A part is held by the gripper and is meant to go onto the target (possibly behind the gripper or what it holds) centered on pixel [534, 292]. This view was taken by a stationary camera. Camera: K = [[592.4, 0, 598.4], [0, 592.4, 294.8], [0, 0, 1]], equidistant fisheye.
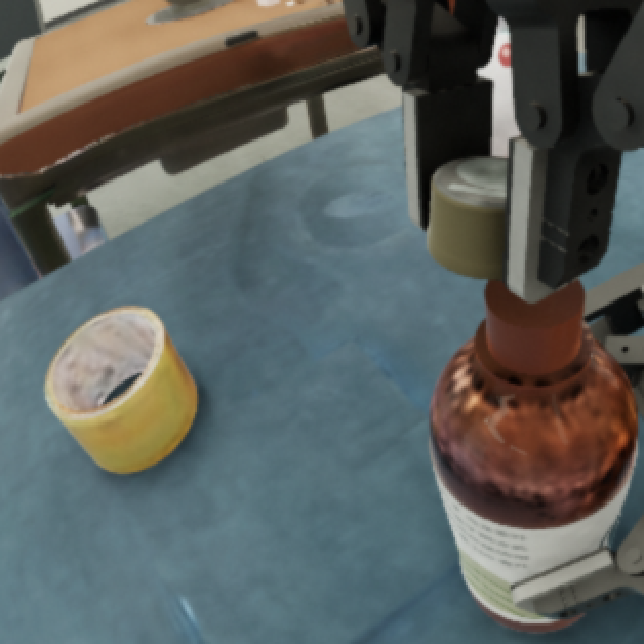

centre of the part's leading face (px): (490, 245)
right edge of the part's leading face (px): (552, 249)
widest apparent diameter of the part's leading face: 126 px
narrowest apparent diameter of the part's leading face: 65 px
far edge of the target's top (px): (533, 260)
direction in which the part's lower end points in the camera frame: [-0.16, 0.81, 0.56]
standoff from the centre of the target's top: 10.2 mm
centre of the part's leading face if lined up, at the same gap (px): (535, 260)
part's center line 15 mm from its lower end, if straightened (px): (488, 193)
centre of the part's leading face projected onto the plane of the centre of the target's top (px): (491, 277)
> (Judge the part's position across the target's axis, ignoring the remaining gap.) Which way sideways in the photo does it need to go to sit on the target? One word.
right
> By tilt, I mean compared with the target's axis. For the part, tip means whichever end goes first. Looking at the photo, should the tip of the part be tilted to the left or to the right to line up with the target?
To the right.
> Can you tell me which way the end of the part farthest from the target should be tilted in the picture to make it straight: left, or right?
Left
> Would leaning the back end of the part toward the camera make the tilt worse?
No
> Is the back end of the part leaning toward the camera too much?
No
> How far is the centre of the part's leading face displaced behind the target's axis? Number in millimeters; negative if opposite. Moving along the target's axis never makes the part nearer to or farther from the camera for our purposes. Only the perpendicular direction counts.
6.0
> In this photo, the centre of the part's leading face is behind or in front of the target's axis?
behind
